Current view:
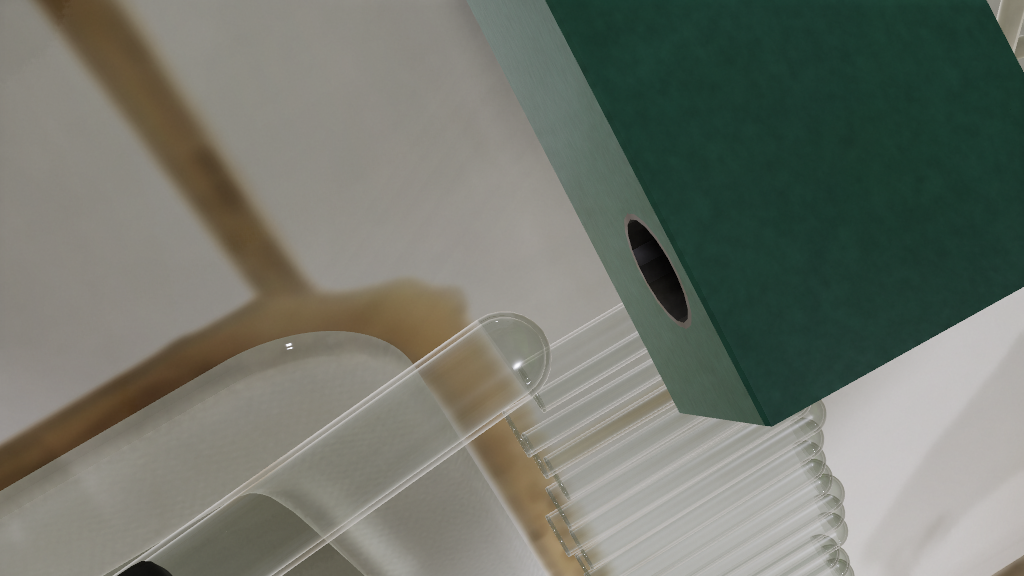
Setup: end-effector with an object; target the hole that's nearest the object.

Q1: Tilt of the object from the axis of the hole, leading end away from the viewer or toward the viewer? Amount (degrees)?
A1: 4 deg toward

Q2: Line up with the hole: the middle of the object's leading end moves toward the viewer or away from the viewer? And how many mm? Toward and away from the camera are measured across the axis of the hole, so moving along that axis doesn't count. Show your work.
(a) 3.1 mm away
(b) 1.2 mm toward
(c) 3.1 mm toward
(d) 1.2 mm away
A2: Leading end at [543, 331], hole at [657, 271]
Gap along the axis ≈ 15.0 mm
Pushed straight in, it lands at [651, 274]
Its miss has a component of 6.4 px away from the viewer
Scale that way ≈ 2.09 px/mm
Offset = 6.4 / 2.09 = 3.1 mm
Final answer: c

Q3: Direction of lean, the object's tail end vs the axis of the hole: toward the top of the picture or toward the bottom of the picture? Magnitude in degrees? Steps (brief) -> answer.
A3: Leading end at [543, 331]
30 mm back along its center line: [335, 478]
If it were straight, that would be at [316, 450]
The difference has a component of 33.8 px toward the bottom of the picture
At about 8.57 px/mm, that's 33.8 / 8.57 = 3.9 mm
Its tail end leans asin(3.9 / 30) = 7° that way, so its leading end points toward the top of the picture
Final answer: 7 deg down

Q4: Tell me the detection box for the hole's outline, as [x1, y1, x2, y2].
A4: [627, 219, 687, 322]

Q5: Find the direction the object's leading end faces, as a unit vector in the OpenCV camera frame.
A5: [0.82, -0.57, 0.07]
